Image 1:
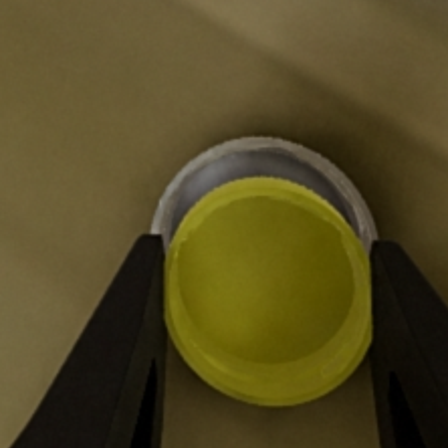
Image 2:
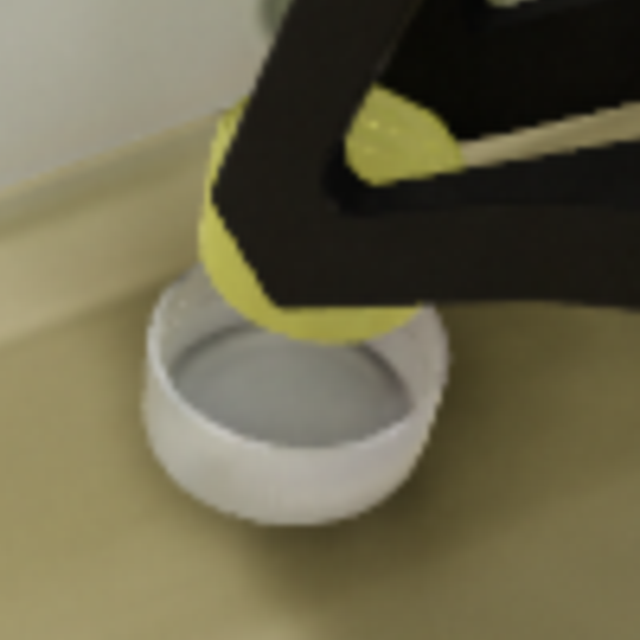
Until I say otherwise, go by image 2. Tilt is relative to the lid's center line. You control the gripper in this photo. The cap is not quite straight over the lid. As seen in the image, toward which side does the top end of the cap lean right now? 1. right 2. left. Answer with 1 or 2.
1
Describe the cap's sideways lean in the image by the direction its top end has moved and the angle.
Right, 3°
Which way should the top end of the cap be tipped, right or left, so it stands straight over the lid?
It should be tipped left.
